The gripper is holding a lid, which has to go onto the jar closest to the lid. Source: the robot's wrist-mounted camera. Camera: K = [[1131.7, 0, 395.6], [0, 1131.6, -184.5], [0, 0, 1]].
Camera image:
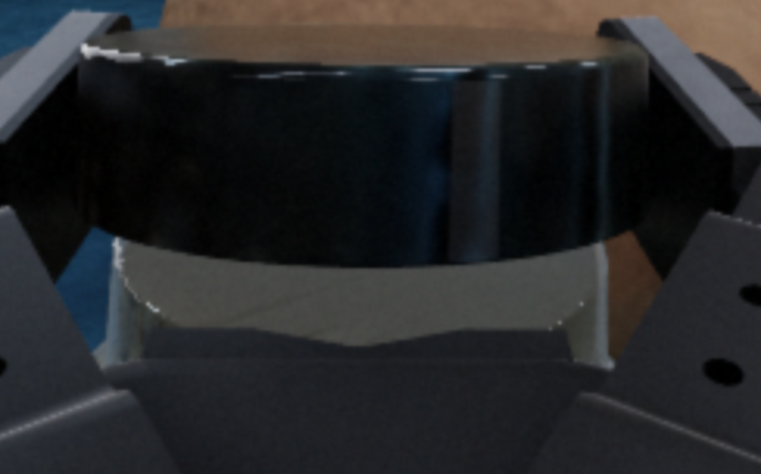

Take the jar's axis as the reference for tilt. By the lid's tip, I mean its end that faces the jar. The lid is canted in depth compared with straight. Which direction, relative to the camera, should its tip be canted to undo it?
Away from the camera
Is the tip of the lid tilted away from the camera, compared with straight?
No
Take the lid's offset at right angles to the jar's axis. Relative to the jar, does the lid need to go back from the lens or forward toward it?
Back from the lens, 3 mm.
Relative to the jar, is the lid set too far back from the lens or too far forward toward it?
Too far forward toward the lens, 3 mm.
